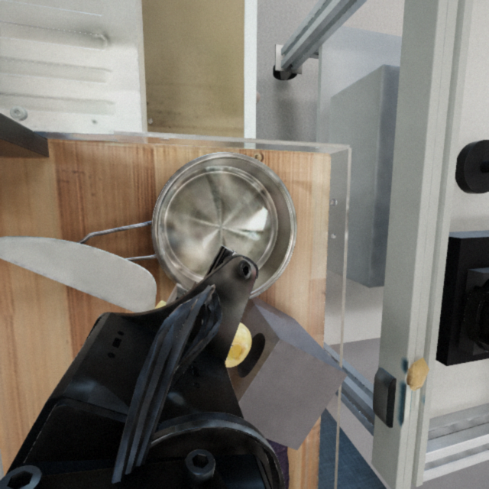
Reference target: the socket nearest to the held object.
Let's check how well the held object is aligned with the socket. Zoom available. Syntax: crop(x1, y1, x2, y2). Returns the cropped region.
crop(90, 240, 330, 480)
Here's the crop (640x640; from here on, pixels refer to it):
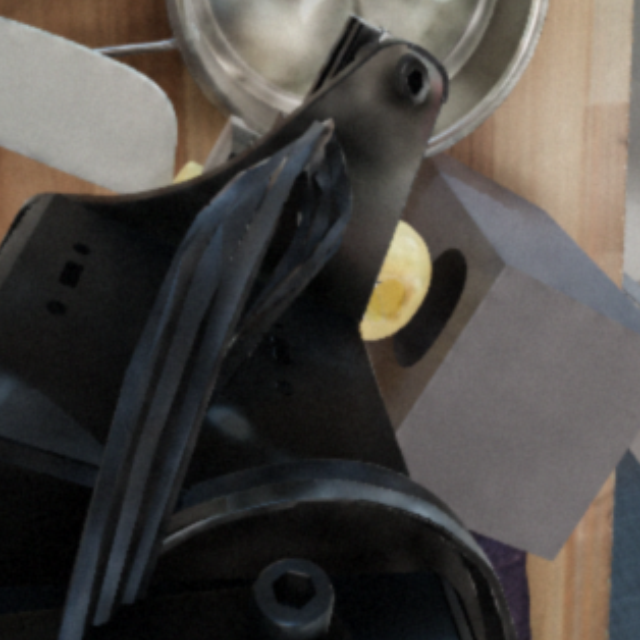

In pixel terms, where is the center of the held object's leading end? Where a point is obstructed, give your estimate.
[420, 298]

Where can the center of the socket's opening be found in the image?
[429, 306]

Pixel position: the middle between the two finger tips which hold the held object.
[235, 207]

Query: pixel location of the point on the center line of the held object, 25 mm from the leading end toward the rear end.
[319, 250]

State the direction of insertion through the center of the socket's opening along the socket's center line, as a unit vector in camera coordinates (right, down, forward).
[0.80, 0.51, 0.31]

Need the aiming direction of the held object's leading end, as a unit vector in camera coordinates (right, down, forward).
[0.85, 0.49, 0.21]

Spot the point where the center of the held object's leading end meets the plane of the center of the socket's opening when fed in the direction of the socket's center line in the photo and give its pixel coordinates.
[431, 303]

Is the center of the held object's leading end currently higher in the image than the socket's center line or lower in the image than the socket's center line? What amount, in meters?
higher, 0.0006 m

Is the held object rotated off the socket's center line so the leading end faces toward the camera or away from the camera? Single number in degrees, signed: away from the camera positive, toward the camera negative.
-6

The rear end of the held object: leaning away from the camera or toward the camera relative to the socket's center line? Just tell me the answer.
away
